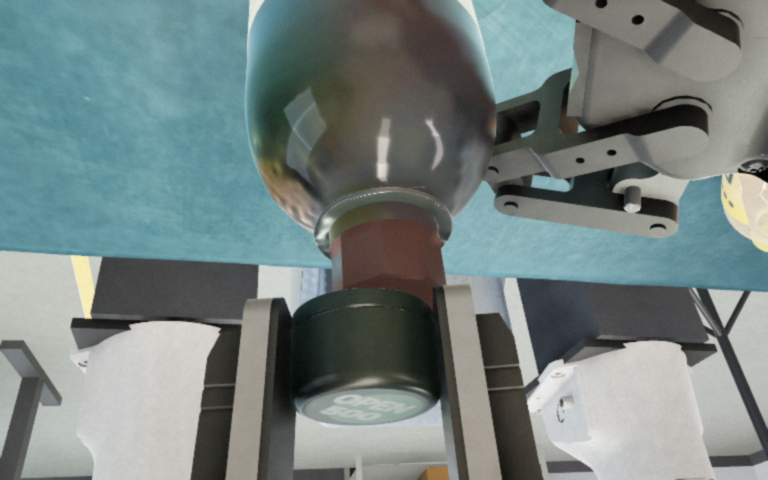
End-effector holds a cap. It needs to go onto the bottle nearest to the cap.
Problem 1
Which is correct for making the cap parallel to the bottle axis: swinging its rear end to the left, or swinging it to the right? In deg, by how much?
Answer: right, 1 deg
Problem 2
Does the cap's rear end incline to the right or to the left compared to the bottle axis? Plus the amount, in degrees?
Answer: left, 1 deg
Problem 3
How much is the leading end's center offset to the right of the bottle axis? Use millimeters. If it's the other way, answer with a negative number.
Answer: -6.1
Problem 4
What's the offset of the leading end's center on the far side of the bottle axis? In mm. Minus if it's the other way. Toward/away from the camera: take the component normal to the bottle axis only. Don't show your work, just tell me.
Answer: 0.1
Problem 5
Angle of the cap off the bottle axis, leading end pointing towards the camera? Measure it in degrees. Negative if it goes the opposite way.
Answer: 2
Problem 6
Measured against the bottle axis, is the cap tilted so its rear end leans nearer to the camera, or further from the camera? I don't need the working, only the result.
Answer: further
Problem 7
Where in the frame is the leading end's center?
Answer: [362, 319]
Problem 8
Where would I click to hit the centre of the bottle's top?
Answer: [390, 302]
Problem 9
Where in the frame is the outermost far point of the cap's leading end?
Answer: [366, 345]
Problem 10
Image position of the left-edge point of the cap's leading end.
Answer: [292, 323]
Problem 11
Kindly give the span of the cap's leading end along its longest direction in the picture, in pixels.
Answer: 141 px
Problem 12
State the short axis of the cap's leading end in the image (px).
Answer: 59 px
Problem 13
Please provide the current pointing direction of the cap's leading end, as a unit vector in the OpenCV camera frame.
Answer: [-0.05, -0.85, 0.52]
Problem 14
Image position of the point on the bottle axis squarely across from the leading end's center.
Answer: [391, 316]
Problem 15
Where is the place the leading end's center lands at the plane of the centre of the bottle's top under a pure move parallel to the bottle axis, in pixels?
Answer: [361, 305]
